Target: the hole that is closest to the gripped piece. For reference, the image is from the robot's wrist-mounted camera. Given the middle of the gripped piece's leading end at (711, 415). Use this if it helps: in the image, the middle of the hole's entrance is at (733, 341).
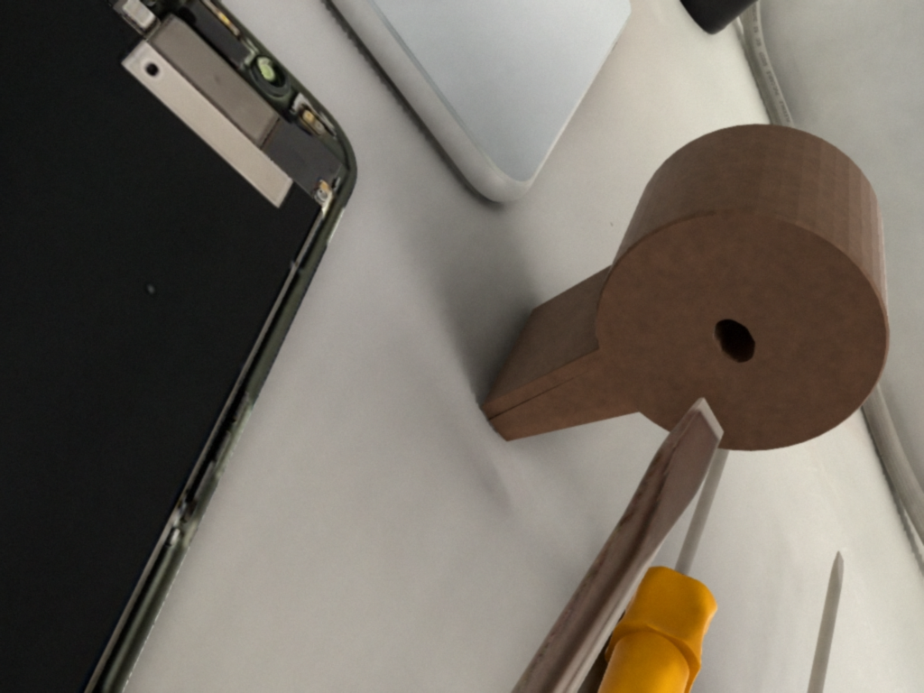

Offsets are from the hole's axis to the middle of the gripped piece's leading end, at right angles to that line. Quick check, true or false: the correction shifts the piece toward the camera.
False
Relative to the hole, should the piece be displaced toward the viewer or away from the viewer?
Away from the viewer
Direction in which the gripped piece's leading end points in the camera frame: [0.54, -0.58, 0.61]
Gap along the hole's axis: 27.4 mm
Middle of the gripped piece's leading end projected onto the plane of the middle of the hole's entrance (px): (732, 308)
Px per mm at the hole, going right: 6.7
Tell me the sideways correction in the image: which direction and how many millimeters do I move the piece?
Right, 1.1 mm
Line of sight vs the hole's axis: 32 degrees
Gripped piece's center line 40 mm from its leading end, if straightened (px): (662, 664)
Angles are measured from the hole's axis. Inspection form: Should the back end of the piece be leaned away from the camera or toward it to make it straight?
The back end should be leaned 8° toward the camera.
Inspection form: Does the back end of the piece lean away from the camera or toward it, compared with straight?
The back end leans 8° away from the camera.
